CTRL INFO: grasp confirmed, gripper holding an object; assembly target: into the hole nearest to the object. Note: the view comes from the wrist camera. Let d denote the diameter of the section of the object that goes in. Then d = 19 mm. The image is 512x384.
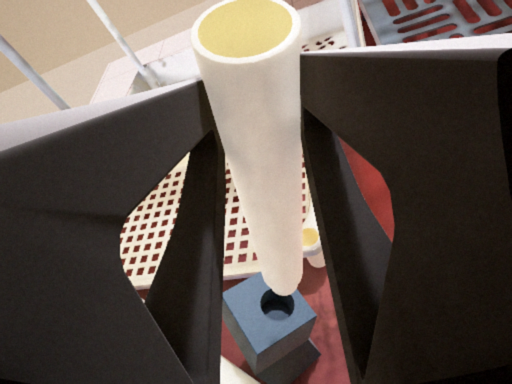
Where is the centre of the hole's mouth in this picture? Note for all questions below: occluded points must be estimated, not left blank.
[277, 303]

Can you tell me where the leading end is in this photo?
[283, 281]

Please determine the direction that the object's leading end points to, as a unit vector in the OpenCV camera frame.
[0.11, 0.52, 0.84]

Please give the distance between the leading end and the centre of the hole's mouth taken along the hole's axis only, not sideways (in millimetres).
42.3

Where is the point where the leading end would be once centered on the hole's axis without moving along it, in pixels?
[283, 269]

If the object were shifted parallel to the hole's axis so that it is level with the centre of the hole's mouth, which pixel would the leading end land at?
[277, 314]

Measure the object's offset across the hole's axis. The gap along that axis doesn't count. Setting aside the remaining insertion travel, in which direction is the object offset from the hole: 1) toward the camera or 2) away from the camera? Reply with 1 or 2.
1

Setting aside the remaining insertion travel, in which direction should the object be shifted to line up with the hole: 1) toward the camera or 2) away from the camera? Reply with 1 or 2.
2

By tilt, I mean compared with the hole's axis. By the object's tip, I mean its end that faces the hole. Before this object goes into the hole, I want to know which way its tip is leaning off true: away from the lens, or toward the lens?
Away from the lens

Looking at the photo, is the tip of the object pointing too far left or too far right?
It's pointing too far right.

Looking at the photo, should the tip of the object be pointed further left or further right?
It should be pointed further left.

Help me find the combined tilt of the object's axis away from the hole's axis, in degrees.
12
